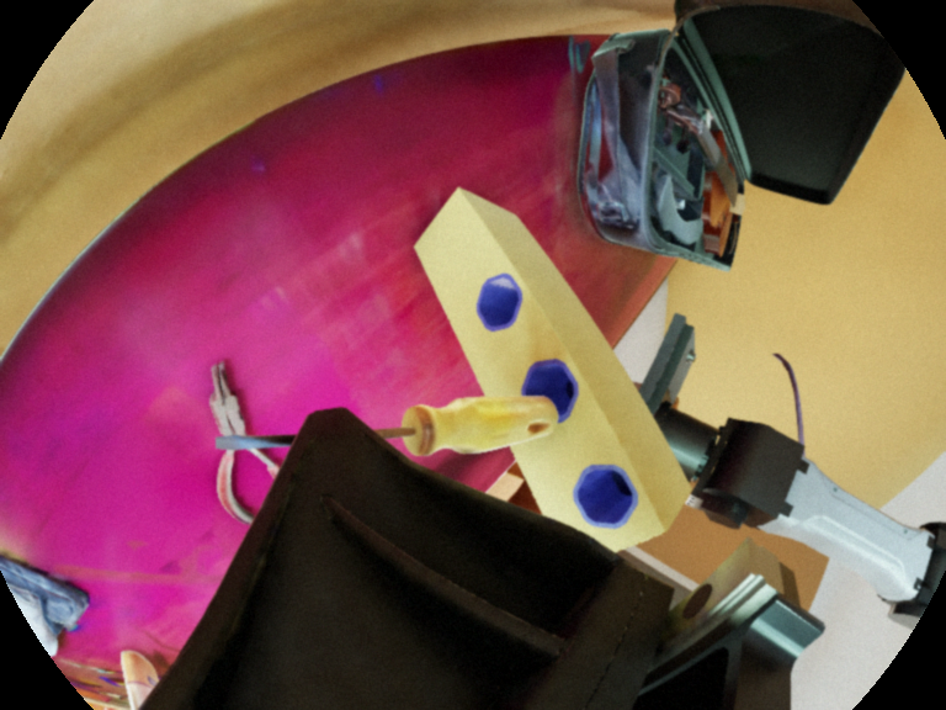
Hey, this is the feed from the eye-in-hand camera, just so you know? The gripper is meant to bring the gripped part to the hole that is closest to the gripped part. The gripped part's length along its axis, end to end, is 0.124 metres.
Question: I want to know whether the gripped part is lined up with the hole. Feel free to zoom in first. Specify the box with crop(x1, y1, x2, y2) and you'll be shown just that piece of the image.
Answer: crop(420, 300, 650, 530)
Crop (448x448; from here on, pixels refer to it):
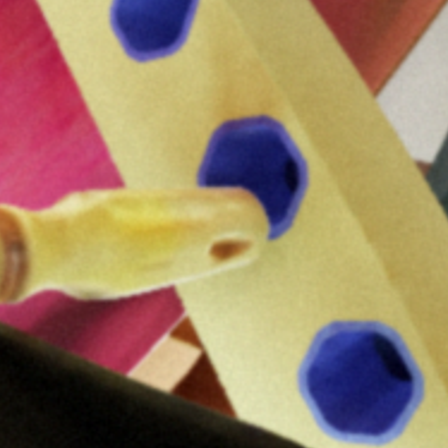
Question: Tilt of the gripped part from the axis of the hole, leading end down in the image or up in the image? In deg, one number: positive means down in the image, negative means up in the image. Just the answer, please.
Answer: 1
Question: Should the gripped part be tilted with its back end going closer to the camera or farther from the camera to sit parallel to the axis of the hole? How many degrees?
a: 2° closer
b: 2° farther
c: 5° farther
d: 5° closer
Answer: a
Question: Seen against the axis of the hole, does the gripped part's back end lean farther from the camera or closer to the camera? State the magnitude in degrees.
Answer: farther, 2°
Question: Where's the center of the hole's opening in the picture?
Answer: [250, 179]
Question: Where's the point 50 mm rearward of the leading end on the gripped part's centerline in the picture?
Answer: [68, 247]
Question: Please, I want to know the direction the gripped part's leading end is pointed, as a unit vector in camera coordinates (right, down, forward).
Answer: [0.72, 0.05, 0.69]
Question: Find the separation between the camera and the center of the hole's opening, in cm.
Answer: 16.0 cm
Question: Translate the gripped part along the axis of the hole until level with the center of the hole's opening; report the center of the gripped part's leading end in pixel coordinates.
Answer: [251, 223]
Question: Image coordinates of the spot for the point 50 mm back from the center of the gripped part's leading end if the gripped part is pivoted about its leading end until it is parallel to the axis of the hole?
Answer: [76, 253]
